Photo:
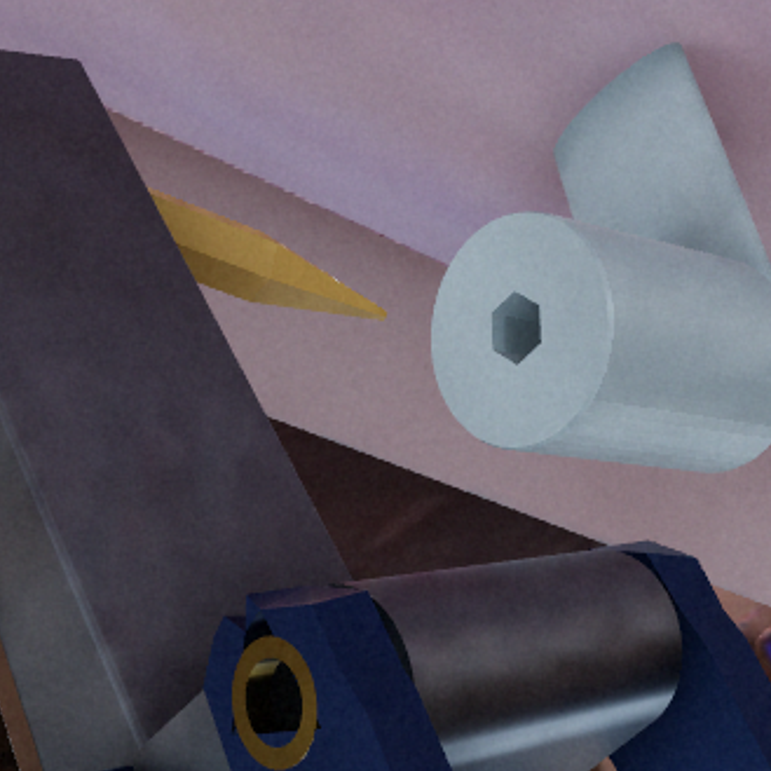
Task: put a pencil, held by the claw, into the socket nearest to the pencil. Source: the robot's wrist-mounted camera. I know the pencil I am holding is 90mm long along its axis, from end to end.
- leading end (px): (383, 315)
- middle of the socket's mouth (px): (515, 327)
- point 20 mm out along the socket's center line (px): (376, 302)
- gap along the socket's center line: 23 mm
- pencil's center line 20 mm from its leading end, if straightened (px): (217, 285)
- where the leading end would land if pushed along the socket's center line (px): (544, 343)
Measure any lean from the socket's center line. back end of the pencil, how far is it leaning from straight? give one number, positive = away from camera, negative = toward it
+13°
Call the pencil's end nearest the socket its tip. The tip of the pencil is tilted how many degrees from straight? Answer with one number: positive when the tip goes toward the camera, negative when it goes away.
+13°
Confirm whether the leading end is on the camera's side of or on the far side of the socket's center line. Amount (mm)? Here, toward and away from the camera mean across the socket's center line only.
camera's side, 4 mm
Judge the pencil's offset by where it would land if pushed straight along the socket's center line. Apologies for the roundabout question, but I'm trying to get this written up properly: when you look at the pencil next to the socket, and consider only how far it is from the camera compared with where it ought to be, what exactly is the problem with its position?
It's too close to the camera
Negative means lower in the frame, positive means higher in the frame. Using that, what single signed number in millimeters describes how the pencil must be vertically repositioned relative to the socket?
+1 mm
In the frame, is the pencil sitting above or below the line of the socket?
Below
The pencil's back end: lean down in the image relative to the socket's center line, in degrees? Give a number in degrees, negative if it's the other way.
-9
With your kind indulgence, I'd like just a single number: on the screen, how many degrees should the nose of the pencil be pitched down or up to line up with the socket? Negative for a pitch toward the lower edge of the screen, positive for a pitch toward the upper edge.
+9°
